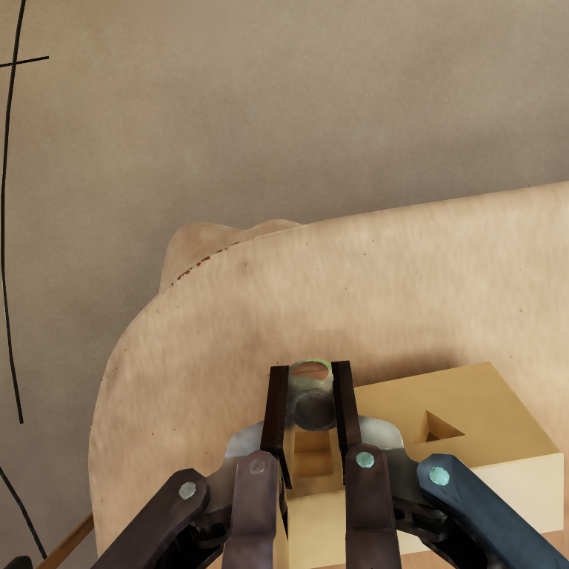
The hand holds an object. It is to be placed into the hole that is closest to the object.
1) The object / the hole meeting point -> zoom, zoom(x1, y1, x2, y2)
zoom(240, 330, 420, 510)
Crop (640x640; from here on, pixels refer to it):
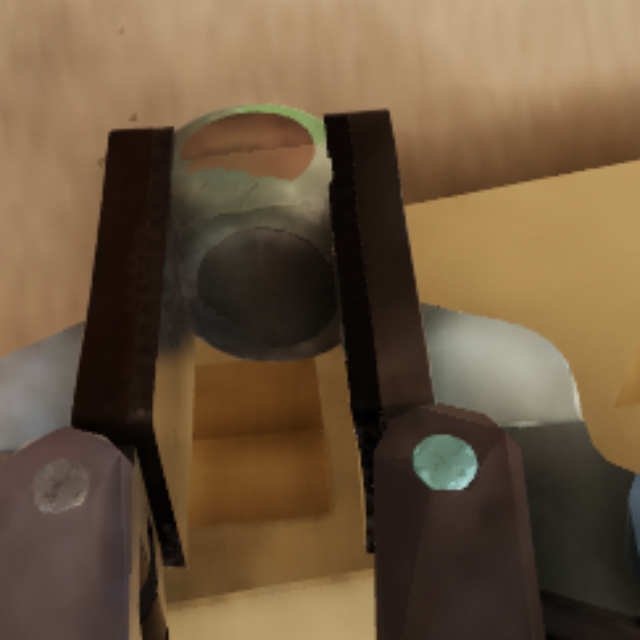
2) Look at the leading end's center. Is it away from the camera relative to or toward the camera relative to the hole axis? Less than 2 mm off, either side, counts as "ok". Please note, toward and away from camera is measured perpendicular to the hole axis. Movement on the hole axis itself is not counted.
ok
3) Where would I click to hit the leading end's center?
(279,302)
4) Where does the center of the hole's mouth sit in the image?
(222,438)
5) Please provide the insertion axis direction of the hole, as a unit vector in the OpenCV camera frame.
[0.24, 0.90, 0.38]
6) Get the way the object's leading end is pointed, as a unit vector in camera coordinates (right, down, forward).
[0.22, 0.90, 0.37]
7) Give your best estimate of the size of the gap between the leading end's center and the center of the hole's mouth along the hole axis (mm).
14.4 mm
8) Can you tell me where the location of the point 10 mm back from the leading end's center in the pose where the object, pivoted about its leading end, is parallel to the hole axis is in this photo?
(258,226)
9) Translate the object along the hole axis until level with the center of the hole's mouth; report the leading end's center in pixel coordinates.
(307,406)
